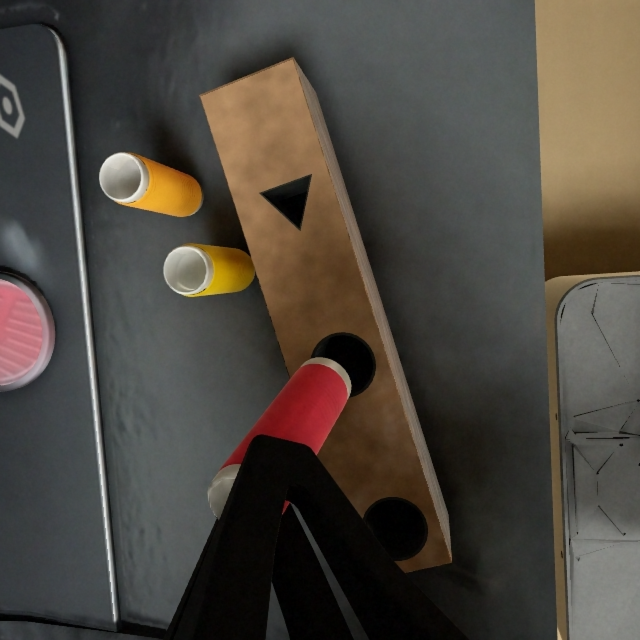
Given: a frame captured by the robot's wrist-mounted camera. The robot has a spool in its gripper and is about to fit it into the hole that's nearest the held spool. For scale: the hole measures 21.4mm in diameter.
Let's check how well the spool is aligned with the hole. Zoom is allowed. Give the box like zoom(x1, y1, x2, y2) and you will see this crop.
zoom(260, 320, 420, 480)
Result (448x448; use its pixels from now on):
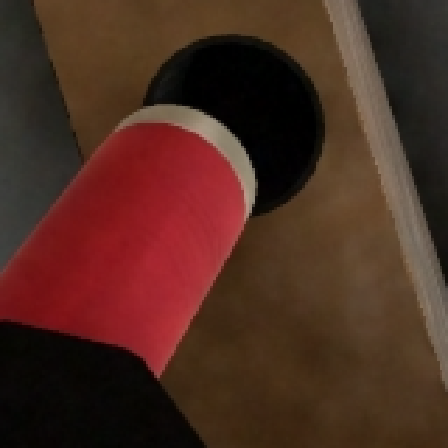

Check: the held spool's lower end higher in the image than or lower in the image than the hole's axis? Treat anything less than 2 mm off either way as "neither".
neither

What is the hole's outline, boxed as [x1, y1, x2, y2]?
[149, 43, 315, 209]

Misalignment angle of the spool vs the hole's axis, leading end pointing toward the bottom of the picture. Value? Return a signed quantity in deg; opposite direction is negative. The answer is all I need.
-18.5

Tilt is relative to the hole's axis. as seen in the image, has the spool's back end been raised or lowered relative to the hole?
it's been lowered.

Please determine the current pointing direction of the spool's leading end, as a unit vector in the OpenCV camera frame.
[0.32, -0.39, 0.86]

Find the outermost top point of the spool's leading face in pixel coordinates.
(172, 102)

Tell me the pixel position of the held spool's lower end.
(181, 173)

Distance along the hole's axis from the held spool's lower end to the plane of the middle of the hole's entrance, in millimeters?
Unclear when looking along the axis: about 29 to 52 mm. A look from the side would settle it.

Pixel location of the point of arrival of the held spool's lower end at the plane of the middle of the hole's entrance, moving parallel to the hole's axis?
(227, 124)

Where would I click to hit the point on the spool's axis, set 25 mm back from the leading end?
(96, 300)

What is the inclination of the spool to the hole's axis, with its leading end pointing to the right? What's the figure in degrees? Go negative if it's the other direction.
9.3

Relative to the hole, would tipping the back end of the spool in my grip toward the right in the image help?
Yes

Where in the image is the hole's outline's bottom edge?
(231, 210)

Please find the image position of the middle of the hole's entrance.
(231, 126)
